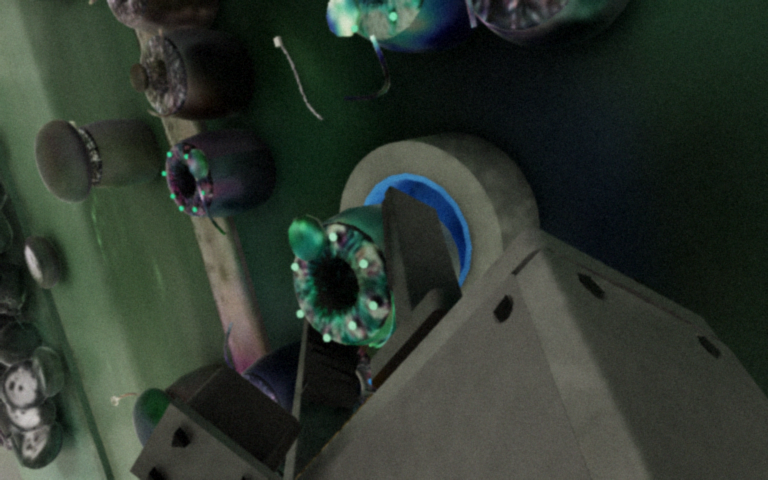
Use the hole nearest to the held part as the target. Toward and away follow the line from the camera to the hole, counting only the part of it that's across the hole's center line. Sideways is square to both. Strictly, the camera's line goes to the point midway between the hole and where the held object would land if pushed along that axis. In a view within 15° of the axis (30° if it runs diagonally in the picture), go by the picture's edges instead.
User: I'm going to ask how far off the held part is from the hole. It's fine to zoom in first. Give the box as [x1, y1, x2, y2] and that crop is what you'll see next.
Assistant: [280, 120, 550, 390]
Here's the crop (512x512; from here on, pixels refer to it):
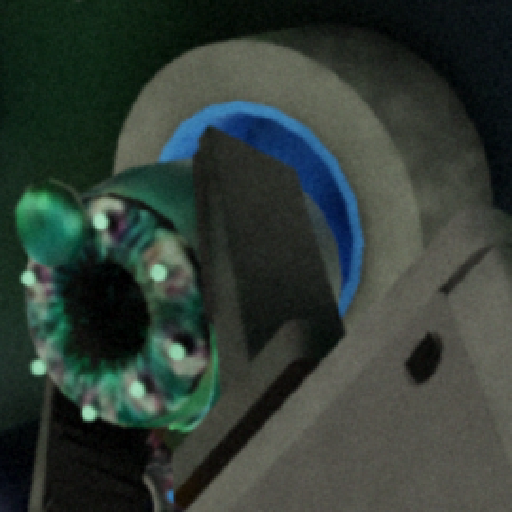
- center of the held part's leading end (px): (244, 270)
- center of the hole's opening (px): (249, 228)
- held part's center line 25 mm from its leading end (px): (177, 290)
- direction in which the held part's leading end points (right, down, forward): [0.57, -0.13, 0.81]
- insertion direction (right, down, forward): [0.61, -0.25, 0.75]
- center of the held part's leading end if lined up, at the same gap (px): (224, 239)
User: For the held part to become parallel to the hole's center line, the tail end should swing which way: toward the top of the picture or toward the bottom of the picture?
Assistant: down
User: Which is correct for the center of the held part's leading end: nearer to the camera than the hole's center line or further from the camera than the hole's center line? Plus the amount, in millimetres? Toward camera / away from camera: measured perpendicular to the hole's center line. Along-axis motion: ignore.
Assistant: 2 mm nearer
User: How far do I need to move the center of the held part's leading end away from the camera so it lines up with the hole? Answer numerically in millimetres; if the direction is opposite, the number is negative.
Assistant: 2
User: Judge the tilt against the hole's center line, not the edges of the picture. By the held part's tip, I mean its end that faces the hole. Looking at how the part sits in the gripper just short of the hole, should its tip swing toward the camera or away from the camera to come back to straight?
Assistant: Its tip should swing 6.1° toward the camera.
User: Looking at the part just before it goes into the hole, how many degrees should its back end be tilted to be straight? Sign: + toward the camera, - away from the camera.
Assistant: -6.1°
